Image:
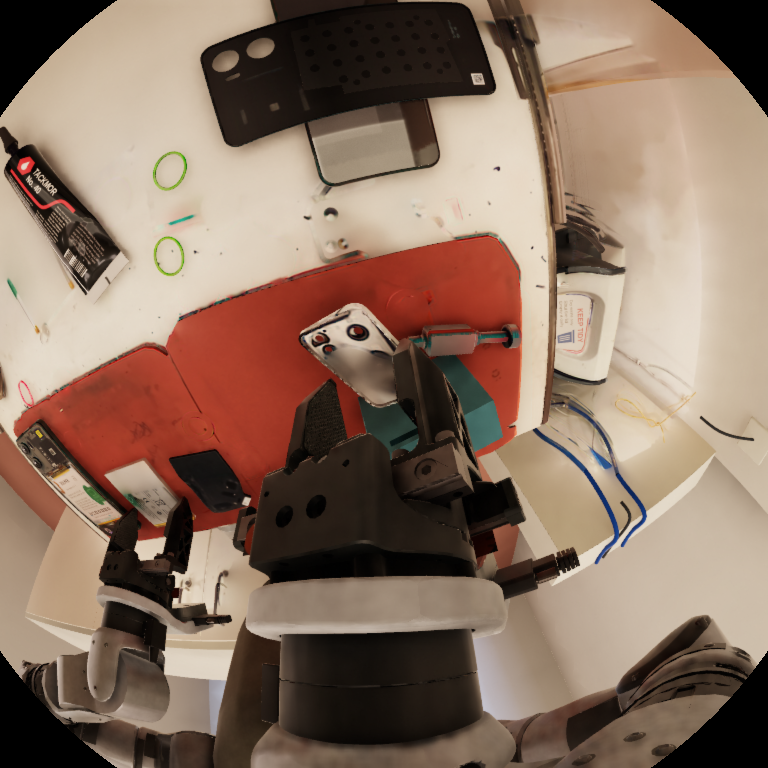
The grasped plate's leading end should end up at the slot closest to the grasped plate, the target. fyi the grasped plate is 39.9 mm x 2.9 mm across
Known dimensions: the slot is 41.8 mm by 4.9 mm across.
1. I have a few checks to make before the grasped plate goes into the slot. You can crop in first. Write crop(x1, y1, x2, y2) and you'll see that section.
crop(250, 280, 530, 560)
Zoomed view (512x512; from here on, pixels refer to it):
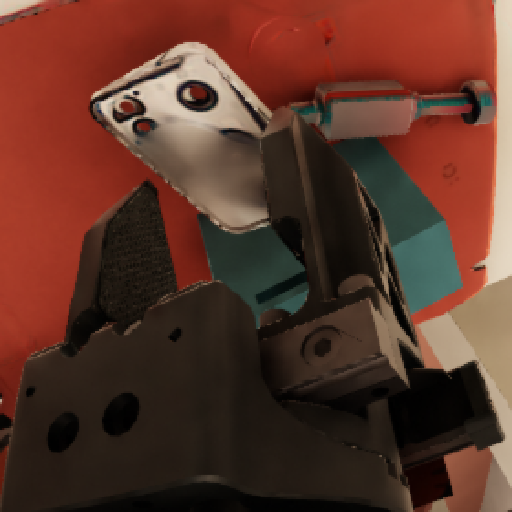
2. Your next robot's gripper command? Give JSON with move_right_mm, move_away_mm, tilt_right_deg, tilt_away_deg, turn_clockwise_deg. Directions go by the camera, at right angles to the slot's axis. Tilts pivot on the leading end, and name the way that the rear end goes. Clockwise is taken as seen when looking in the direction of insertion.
{"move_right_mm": 0.5, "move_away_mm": -0.2, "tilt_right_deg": 14, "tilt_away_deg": 3, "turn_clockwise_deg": -26}
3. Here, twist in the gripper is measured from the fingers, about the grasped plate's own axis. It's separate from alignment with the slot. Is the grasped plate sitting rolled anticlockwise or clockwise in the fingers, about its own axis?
clockwise
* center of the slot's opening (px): [315, 271]
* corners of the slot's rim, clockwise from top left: [254, 295], [371, 237], [376, 246], [257, 305]
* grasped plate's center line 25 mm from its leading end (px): [232, 165]
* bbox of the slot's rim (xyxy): [254, 237, 376, 305]
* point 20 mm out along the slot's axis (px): [292, 227]
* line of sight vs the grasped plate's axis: 51°
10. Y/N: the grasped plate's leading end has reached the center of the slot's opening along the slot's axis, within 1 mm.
no
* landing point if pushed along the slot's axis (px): [313, 271]
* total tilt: 14°
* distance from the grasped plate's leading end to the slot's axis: 0.5 mm
